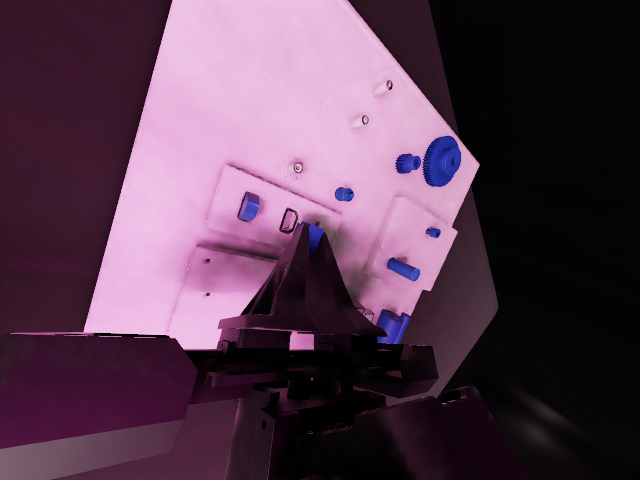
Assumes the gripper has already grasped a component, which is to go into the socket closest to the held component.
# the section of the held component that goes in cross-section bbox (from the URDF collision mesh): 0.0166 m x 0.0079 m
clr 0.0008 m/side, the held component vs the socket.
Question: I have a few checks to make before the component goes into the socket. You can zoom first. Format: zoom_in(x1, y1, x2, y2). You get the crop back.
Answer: zoom_in(250, 180, 350, 280)
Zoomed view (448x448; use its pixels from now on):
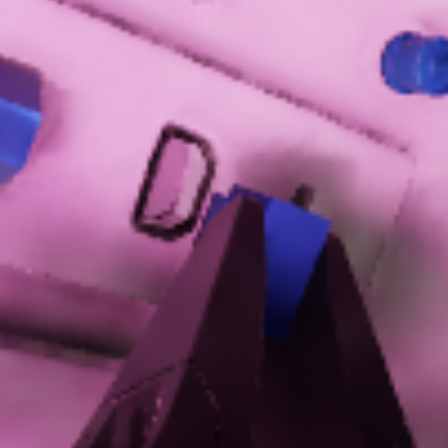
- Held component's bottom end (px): [215, 239]
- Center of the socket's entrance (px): [176, 186]
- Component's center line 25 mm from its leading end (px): [274, 268]
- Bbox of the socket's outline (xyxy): [141, 139, 206, 229]
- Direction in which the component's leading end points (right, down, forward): [-0.48, -0.22, 0.85]
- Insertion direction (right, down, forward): [-0.46, -0.27, 0.85]
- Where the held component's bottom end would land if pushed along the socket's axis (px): [181, 216]
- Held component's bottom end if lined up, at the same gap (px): [210, 205]
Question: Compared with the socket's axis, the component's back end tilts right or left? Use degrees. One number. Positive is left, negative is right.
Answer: -1.6
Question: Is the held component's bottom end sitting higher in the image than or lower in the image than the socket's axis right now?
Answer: Lower
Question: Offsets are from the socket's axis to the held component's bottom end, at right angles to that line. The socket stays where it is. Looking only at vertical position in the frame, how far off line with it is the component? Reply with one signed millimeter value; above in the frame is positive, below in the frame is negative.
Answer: -6.5 mm
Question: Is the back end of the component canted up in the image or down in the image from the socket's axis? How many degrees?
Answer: Up, 2.7°
